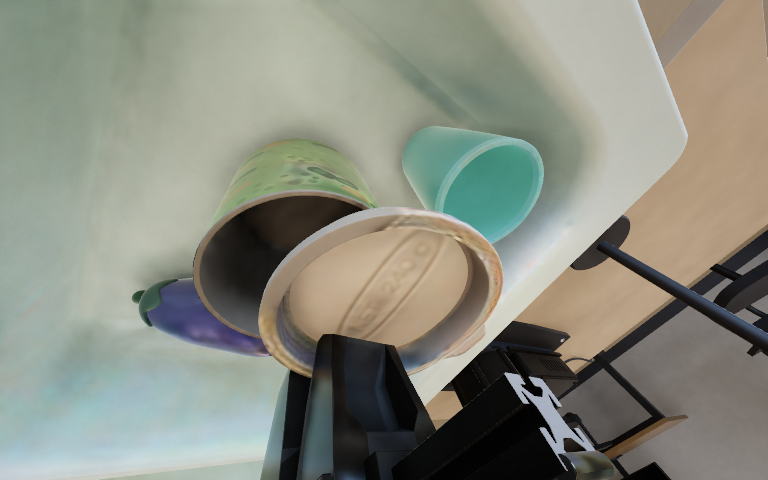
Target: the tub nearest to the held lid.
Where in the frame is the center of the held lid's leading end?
[382, 293]
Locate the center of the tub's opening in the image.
[309, 280]
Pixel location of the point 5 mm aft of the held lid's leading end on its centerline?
[386, 306]
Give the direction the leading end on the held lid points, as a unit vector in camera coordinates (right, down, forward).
[-0.19, -0.56, 0.80]
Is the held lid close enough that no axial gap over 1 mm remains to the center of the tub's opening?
No
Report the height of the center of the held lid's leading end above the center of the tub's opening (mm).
13.3 mm
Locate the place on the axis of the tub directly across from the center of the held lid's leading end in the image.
[312, 312]
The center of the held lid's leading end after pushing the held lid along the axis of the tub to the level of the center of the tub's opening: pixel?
[372, 265]
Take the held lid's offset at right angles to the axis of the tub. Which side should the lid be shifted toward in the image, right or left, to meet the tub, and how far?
Left, 20.7 mm
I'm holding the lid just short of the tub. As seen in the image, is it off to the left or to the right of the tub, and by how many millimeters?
To the right, 20.7 mm
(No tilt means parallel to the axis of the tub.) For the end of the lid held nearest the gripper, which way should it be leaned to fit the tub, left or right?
right
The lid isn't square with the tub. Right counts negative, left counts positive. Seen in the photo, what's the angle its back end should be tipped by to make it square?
-5°
